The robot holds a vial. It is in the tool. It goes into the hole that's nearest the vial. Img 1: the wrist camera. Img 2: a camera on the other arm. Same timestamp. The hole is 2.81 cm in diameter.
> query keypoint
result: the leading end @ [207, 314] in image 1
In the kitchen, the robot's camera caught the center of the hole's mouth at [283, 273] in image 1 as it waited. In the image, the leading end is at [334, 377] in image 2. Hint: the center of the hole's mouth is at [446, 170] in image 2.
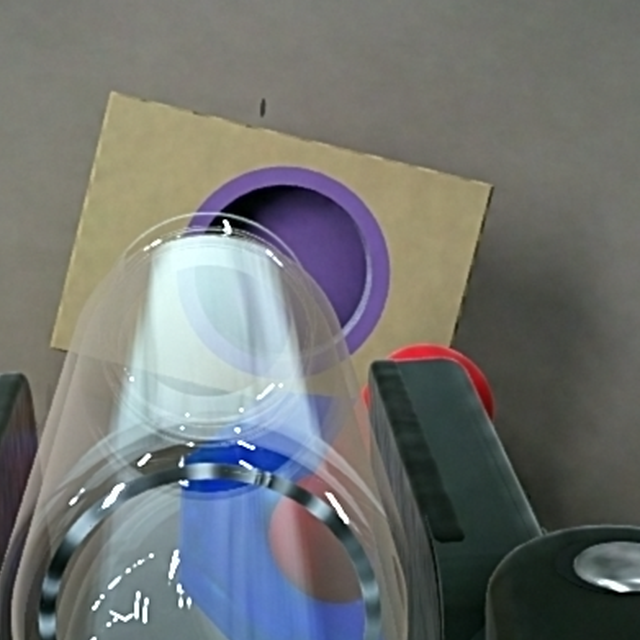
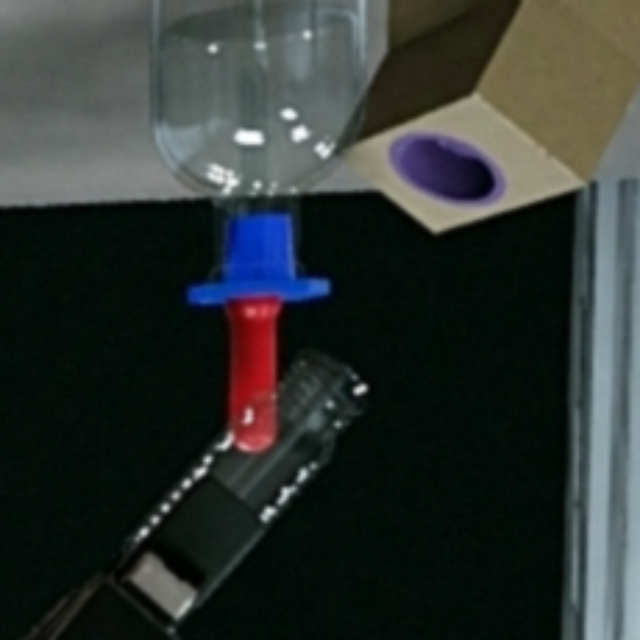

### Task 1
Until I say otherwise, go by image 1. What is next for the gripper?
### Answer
Tilt the vial's tail end 3° left and 12° up in the image, pivoting on its leading end. Move the vial 0.0079 m right and 0.0020 m up in the image. Then guide it straight in.
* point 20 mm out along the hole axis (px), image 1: [282, 278]
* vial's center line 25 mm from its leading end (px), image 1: [208, 388]
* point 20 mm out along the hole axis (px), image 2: [414, 229]
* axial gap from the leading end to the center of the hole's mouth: 0.0726 m
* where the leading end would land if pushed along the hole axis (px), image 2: [453, 156]
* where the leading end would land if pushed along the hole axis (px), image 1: [233, 285]
